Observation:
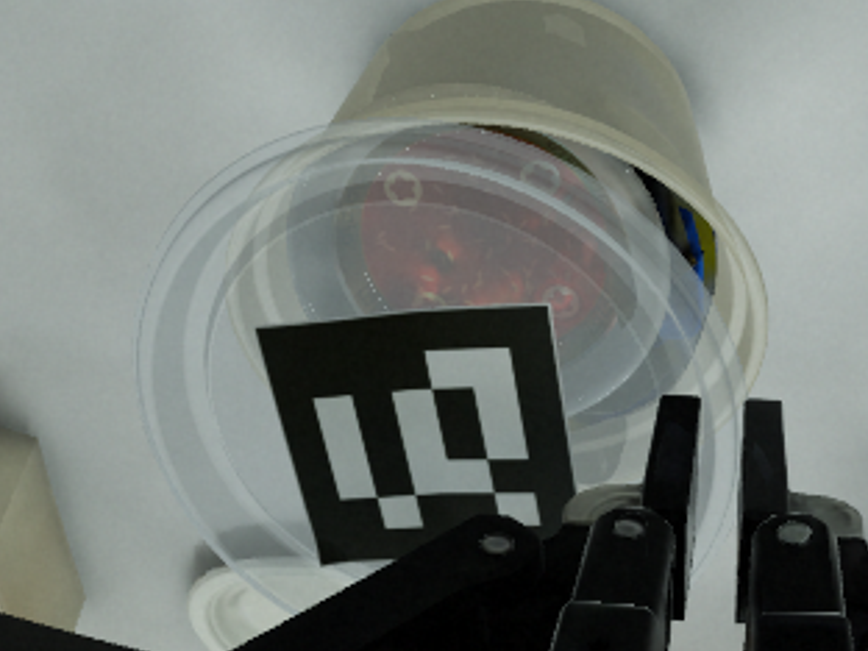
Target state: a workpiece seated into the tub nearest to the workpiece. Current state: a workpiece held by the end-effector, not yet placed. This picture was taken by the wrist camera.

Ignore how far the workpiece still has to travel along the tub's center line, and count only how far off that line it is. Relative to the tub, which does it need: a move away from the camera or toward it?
away
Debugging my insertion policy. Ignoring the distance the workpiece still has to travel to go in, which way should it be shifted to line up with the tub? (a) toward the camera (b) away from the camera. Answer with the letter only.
b
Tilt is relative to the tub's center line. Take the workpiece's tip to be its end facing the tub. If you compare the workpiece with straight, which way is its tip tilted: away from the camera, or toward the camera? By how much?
Away from the camera, 18 degrees
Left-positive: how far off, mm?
9 mm
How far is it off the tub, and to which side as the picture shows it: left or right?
9 mm to the left
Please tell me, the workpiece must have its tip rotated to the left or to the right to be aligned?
To the left.
